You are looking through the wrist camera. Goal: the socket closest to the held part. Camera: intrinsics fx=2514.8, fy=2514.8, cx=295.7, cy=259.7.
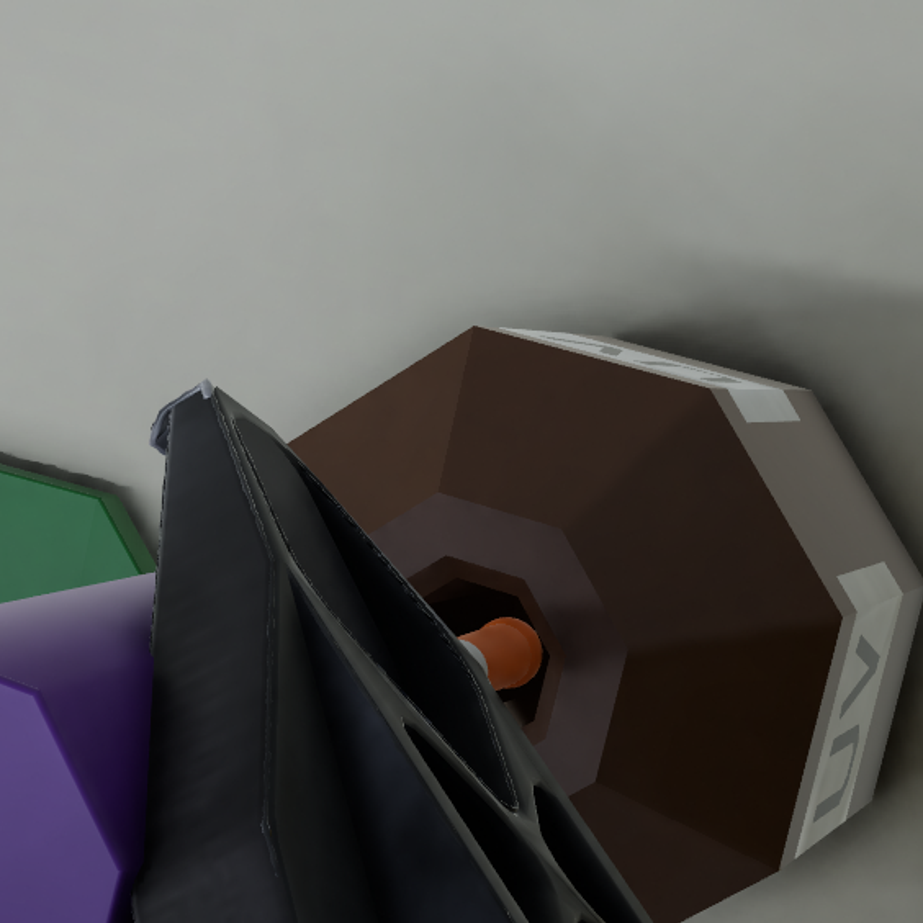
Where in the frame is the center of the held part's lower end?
[518, 648]
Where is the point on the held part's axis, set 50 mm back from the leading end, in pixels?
[191, 772]
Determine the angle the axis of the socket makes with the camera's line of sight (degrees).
20.7°
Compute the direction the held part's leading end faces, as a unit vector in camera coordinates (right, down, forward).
[0.39, 0.02, 0.92]
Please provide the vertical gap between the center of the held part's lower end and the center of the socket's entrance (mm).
2.9 mm
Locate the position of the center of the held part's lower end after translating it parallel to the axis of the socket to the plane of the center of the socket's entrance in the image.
[532, 644]
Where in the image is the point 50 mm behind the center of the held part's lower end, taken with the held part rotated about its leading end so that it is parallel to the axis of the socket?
[185, 741]
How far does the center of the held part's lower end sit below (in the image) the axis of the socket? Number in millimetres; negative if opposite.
-0.1
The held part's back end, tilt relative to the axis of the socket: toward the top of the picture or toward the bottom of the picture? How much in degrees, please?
down, 1.7°
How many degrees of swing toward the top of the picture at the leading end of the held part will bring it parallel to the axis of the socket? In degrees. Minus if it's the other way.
-1.7
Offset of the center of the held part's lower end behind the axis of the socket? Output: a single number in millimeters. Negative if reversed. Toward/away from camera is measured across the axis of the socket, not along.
-5.4
